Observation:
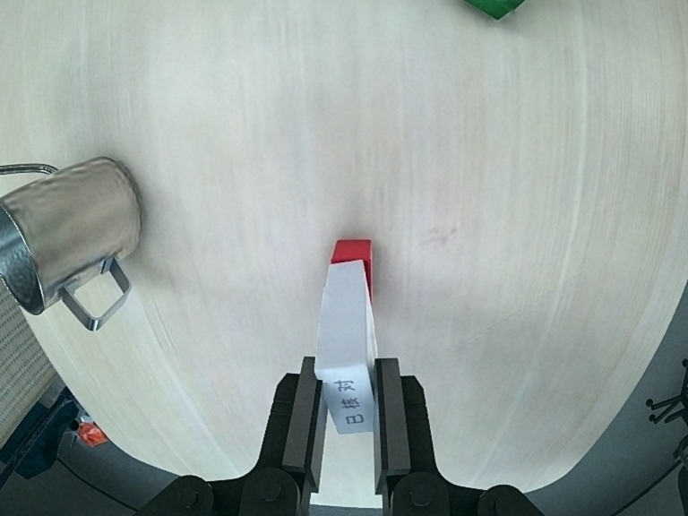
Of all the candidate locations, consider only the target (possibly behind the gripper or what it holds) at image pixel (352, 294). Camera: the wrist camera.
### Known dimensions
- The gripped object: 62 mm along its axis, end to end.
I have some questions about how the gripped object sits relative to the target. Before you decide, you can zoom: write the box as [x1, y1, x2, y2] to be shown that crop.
[240, 250, 500, 510]
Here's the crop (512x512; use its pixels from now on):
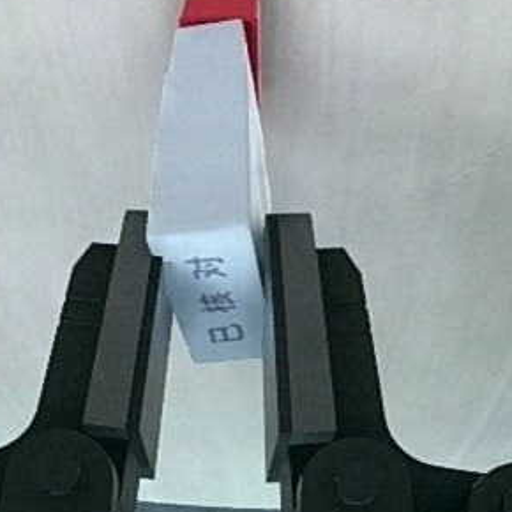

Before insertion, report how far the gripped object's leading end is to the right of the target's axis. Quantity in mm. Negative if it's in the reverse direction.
0

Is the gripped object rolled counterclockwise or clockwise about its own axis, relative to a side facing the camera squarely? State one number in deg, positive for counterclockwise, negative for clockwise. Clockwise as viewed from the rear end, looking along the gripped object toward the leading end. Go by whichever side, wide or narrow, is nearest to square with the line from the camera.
+11

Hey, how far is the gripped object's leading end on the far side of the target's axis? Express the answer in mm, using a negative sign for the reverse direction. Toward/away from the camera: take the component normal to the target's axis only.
0

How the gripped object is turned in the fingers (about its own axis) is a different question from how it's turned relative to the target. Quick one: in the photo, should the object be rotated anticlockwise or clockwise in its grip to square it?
It should be rotated clockwise in its grip.

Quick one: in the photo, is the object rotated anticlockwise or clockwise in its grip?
It's rotated anticlockwise in its grip.

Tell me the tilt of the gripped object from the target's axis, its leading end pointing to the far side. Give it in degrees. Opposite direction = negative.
+1

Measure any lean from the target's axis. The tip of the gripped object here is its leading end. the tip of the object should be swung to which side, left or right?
right

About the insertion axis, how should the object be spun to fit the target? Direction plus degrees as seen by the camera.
CW 8°

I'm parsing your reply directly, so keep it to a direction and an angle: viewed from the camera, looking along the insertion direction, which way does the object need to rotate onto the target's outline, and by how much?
clockwise 8°
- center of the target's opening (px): (221,87)
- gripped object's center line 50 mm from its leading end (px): (219,249)
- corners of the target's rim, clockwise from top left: (182,19), (253,19), (255,147), (192,146)
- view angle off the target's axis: 33°
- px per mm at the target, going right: 4.3

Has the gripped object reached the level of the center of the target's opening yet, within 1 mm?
yes
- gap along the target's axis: 1 mm
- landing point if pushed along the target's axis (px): (221,87)
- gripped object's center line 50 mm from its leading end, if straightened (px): (199,249)
